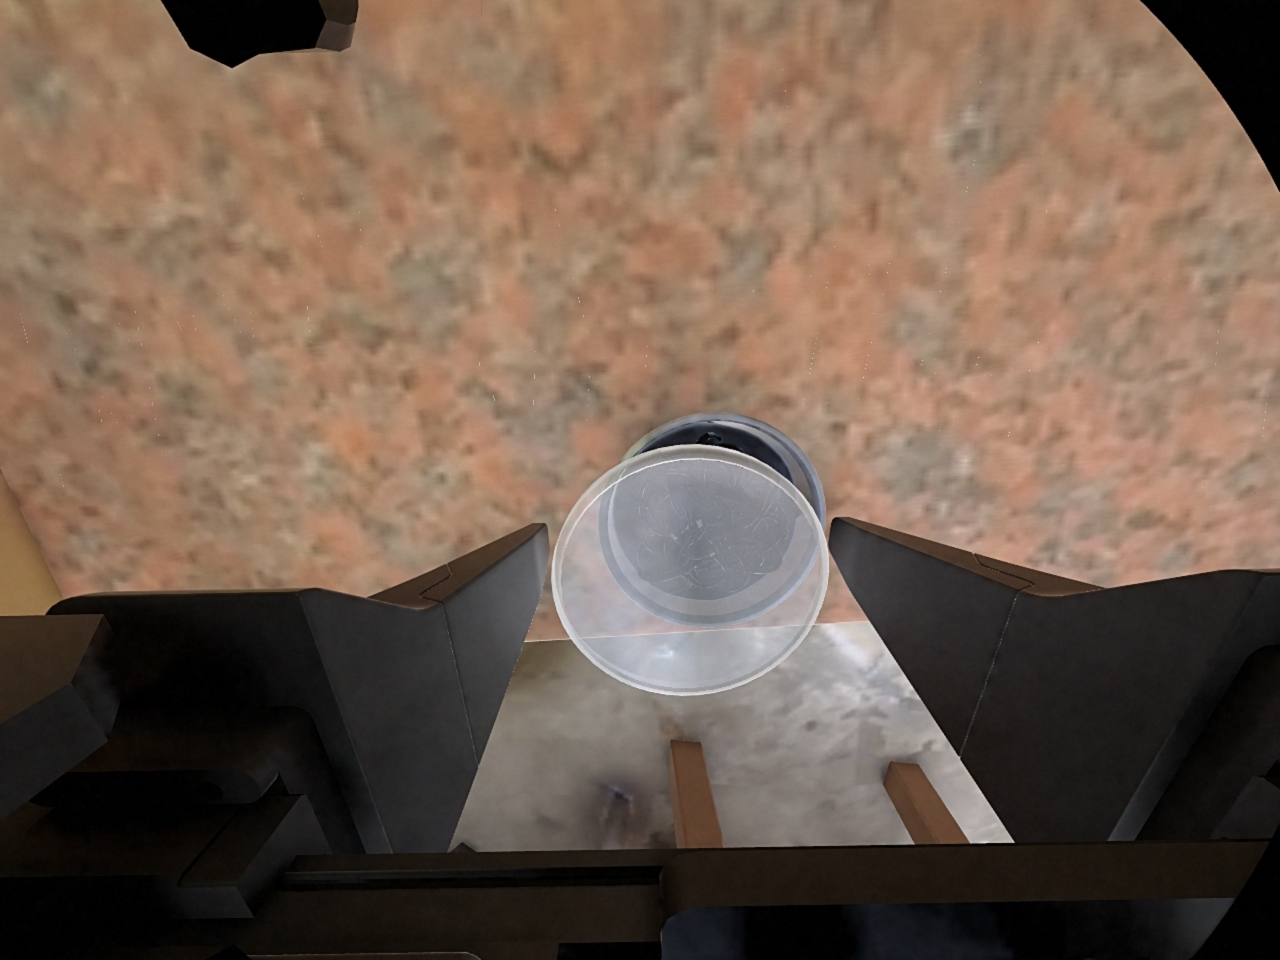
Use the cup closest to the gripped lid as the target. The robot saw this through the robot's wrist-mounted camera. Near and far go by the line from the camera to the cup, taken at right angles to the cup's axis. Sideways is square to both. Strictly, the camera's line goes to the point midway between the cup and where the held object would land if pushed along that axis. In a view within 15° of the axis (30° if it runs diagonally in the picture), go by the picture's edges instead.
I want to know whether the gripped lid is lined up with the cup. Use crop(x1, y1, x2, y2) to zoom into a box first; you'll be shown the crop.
crop(470, 150, 1030, 710)
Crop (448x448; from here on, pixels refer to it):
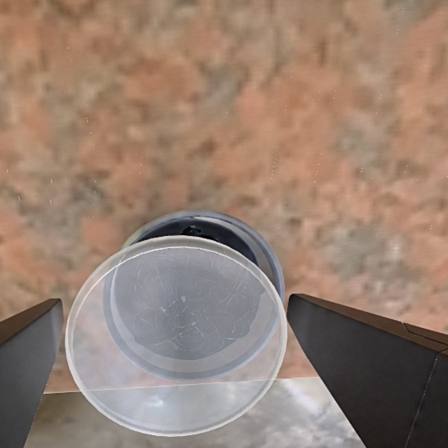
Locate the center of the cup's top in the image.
(194, 302)
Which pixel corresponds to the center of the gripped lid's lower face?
(174, 339)
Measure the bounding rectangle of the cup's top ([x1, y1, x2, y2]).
[103, 209, 285, 383]
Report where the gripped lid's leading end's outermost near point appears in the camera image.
(134, 243)
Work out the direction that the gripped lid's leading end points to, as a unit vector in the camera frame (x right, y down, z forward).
[-0.01, -0.29, 0.96]
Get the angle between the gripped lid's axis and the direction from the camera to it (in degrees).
31
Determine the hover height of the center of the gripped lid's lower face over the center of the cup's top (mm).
16.5
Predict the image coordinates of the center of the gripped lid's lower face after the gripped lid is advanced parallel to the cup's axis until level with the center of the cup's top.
(169, 322)
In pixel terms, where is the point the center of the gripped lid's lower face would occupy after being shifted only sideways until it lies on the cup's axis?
(202, 317)
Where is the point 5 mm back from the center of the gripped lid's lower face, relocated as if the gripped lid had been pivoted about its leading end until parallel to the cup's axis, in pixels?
(176, 346)
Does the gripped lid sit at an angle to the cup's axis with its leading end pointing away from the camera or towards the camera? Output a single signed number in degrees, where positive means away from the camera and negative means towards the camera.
-3
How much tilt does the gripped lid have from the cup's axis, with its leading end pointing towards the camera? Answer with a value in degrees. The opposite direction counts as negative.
3
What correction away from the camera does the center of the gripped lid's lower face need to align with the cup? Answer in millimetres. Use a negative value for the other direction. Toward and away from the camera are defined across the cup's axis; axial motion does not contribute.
-4.6
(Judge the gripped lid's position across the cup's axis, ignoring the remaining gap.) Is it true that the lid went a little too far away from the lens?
Yes
